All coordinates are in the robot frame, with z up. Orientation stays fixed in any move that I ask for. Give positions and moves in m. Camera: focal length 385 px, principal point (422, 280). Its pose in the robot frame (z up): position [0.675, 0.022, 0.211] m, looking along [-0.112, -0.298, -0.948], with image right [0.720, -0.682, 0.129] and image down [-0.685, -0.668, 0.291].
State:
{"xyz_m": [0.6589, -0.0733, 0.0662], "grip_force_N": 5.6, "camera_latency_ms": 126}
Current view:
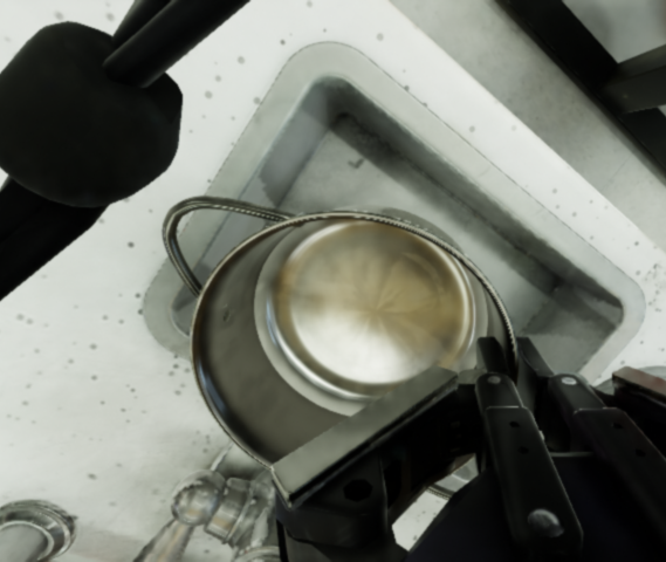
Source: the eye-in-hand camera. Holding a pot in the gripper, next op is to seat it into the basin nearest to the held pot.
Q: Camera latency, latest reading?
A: 126 ms
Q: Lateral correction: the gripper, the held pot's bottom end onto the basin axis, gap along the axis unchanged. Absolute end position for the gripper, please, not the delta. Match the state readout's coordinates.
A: [0.6705, -0.0956, 0.0662]
